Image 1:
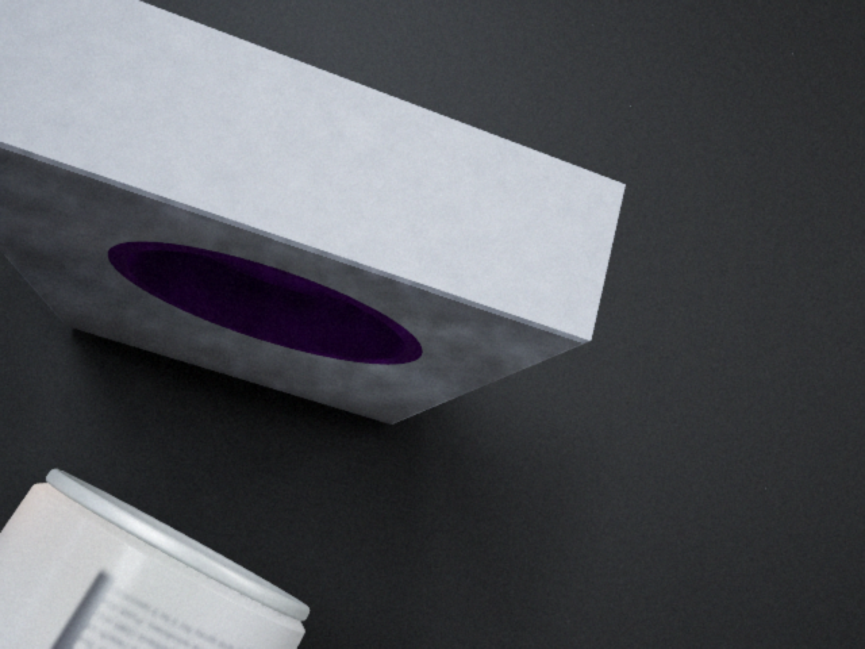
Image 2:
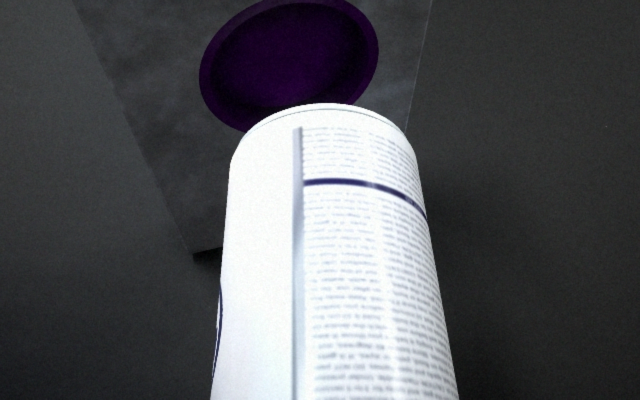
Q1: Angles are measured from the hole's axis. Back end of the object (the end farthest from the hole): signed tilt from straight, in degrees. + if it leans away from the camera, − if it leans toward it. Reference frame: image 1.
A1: -2°

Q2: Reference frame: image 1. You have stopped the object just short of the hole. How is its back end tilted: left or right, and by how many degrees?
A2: Left, 13°

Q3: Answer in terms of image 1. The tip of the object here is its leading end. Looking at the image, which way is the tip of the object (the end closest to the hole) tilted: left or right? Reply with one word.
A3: right

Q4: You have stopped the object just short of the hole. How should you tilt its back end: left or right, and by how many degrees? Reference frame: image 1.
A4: Right, 13°

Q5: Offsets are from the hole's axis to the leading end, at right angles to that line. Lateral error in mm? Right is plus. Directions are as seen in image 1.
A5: -1 mm

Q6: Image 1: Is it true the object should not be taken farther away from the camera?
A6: No
